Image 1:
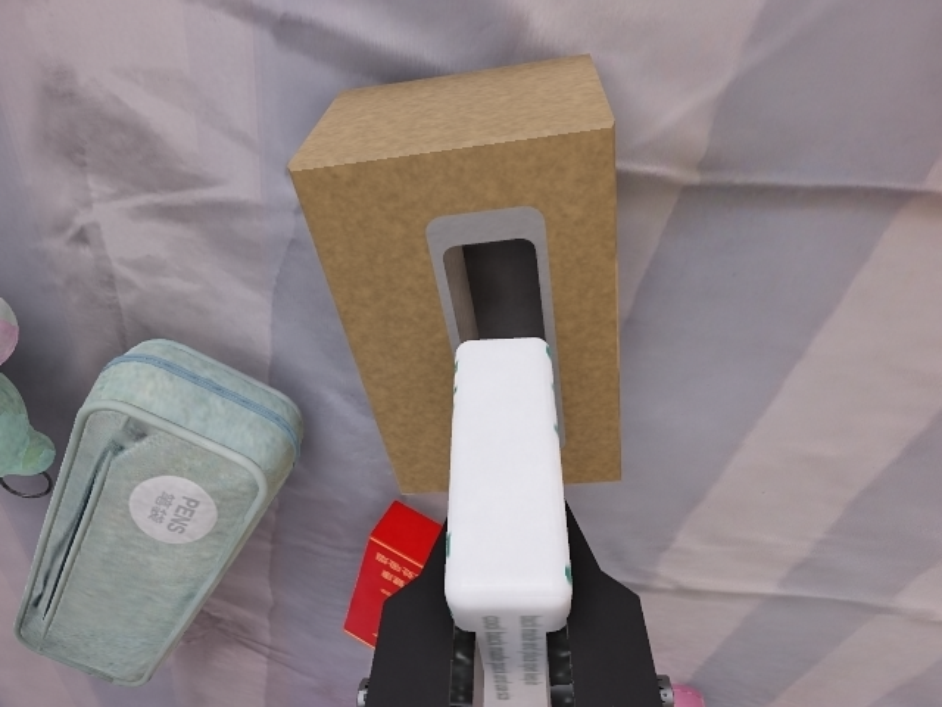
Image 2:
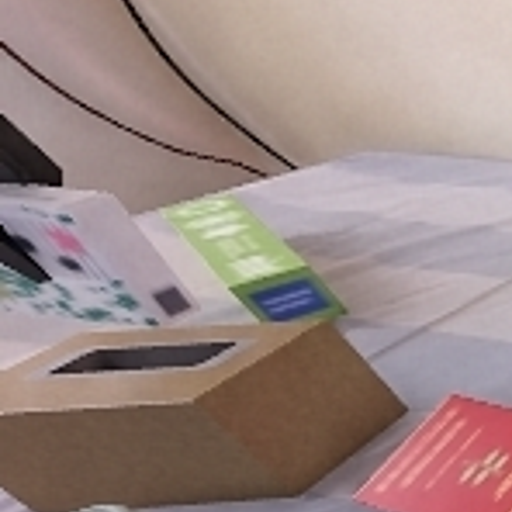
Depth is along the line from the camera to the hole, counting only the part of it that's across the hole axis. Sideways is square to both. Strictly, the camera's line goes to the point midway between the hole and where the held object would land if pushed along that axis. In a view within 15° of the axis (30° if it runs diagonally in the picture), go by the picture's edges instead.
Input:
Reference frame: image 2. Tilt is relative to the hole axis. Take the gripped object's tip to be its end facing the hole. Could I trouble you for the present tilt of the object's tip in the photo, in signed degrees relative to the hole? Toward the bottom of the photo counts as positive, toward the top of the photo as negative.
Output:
+6°
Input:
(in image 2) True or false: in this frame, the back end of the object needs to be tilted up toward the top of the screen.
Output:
False
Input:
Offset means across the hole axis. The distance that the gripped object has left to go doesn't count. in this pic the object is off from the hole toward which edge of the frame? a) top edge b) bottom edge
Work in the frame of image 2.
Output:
a
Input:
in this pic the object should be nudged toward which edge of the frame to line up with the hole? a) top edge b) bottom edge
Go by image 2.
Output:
b
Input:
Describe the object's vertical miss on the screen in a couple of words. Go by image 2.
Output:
Too far up
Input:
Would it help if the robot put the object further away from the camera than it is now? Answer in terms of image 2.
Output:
Yes
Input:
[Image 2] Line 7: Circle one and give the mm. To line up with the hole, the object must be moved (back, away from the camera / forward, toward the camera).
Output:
Back, away from the camera, 3.1 mm
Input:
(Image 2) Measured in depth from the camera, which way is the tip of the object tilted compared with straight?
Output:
Away from the camera
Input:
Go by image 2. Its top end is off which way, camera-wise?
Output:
Toward the camera.
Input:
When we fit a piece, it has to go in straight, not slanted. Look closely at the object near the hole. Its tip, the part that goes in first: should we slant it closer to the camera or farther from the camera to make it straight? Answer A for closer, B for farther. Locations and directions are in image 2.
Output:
A
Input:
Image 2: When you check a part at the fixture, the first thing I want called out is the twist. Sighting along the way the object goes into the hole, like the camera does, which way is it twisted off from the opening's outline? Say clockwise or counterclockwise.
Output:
clockwise
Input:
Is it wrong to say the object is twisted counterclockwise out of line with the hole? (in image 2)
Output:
Yes
